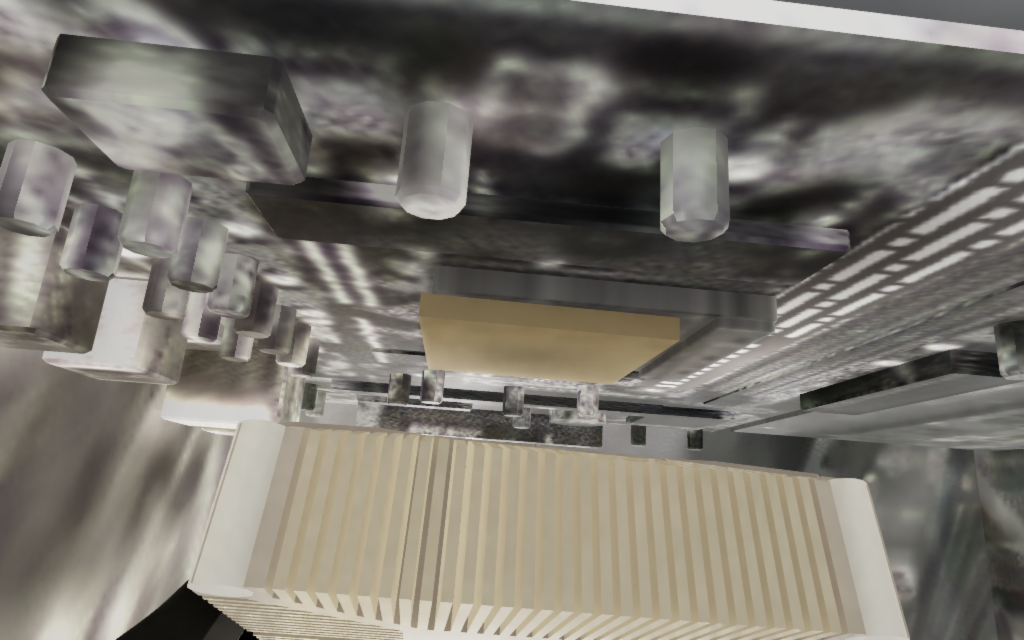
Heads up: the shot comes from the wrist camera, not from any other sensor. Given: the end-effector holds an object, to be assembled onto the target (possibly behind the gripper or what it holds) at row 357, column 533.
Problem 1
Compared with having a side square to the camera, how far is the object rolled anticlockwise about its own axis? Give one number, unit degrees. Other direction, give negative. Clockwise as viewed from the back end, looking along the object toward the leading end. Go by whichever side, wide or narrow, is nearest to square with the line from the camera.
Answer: -8
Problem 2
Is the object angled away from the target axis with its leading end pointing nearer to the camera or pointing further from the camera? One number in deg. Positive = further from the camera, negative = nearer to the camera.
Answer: 18
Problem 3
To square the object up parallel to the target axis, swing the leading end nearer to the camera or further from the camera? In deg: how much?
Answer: Nearer, 18 degrees
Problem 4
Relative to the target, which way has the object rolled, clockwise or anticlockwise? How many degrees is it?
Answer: Clockwise, 1 degree
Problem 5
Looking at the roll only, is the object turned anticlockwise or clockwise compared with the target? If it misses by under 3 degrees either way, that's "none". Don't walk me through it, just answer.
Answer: none
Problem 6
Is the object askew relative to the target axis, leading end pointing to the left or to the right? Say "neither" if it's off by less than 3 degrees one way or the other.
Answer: neither
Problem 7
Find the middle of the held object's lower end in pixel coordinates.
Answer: (525, 480)
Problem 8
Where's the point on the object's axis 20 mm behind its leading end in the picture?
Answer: (521, 607)
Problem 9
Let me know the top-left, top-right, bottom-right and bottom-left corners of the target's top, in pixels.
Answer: (417, 315), (682, 339), (613, 385), (425, 369)
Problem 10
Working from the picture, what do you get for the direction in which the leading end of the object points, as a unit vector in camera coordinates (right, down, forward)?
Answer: [0.05, -0.83, 0.56]
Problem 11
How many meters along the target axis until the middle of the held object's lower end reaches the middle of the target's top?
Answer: 0.022 m
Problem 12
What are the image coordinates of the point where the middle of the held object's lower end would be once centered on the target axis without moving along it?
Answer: (526, 480)
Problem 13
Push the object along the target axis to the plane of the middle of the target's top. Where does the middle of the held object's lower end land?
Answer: (533, 356)
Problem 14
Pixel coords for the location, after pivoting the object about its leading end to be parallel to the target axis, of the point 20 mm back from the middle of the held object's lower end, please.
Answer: (518, 608)
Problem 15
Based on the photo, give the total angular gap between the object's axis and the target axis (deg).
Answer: 18 degrees
